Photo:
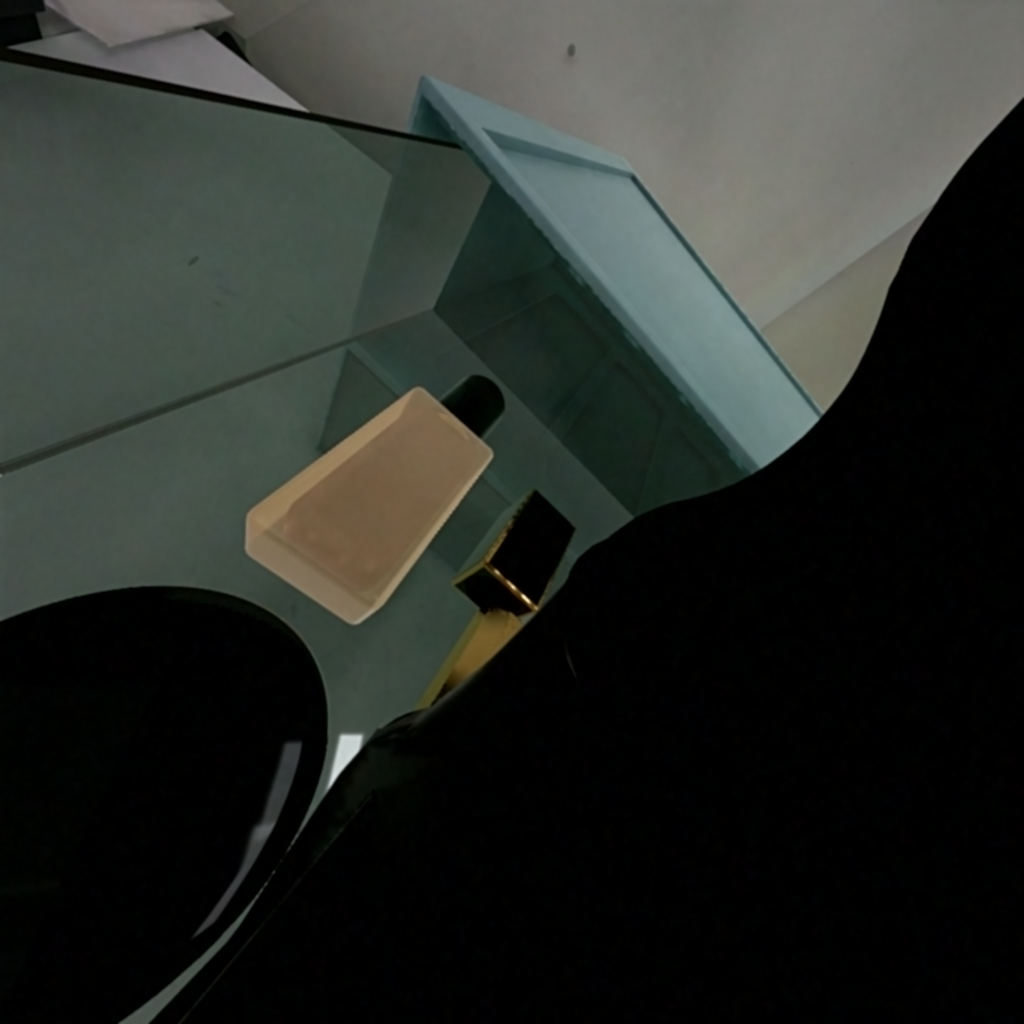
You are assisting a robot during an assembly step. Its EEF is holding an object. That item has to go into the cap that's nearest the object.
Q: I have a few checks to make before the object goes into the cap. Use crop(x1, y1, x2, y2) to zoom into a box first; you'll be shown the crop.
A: crop(410, 560, 580, 730)
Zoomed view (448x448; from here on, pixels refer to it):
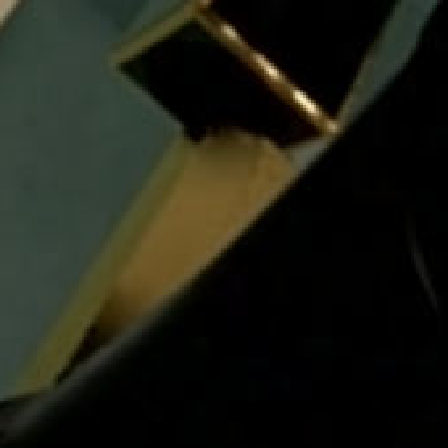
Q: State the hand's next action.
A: Move the object 0.71 cm left and 0.31 cm towards the camera. Then guide it straight in.
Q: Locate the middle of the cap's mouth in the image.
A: (214, 98)
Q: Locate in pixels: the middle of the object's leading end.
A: (244, 172)
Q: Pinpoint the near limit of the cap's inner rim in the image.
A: (234, 59)
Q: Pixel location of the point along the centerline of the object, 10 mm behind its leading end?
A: (202, 247)
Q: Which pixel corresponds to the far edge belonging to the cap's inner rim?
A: (197, 133)
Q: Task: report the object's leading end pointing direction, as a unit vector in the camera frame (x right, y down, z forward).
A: [0.43, -0.57, 0.70]
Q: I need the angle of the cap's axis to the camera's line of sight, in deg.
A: 60°
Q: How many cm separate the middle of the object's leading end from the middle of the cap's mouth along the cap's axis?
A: 0.43 cm
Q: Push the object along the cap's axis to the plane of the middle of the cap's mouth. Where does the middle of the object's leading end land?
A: (260, 142)
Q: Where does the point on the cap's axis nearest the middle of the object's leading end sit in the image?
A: (197, 127)
